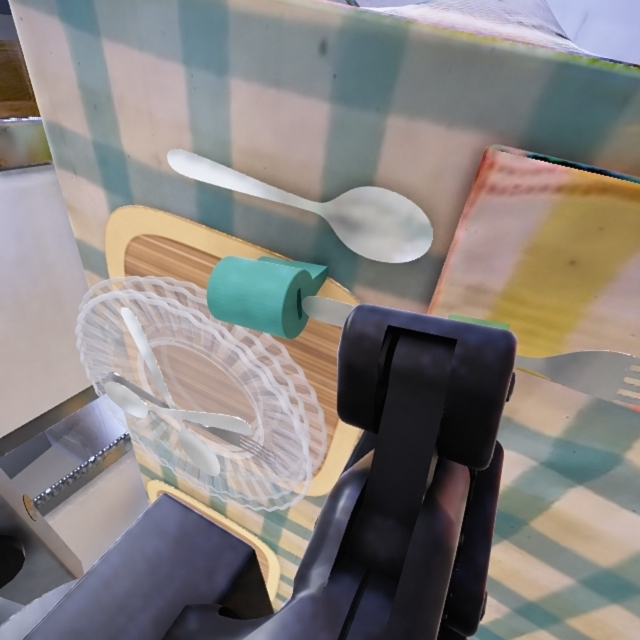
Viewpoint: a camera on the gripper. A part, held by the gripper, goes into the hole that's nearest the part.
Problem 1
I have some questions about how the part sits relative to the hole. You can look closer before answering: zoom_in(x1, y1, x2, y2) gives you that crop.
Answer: zoom_in(270, 250, 370, 350)
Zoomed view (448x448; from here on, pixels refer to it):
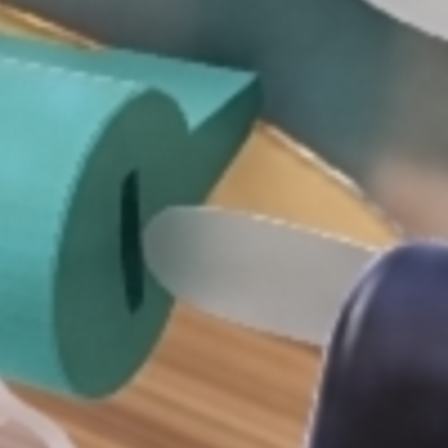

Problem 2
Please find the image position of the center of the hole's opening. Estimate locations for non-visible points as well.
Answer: (130, 246)

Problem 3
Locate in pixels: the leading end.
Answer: (144, 247)

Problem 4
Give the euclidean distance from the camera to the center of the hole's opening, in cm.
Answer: 19.9 cm

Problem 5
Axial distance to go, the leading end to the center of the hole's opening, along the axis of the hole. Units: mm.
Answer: 3.0 mm

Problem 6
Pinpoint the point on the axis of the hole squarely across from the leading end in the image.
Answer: (153, 251)

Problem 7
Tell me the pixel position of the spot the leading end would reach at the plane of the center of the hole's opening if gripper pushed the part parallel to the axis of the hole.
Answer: (121, 242)

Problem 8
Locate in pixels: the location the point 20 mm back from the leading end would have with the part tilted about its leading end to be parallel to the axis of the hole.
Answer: (300, 283)

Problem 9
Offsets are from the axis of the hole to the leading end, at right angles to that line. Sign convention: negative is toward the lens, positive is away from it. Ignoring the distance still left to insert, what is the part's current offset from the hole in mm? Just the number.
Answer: -2.9

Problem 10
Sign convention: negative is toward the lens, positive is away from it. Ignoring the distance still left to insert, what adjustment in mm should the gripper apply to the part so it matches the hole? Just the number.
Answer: 2.9

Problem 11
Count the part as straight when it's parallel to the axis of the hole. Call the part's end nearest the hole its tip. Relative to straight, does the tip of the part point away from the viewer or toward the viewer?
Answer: away
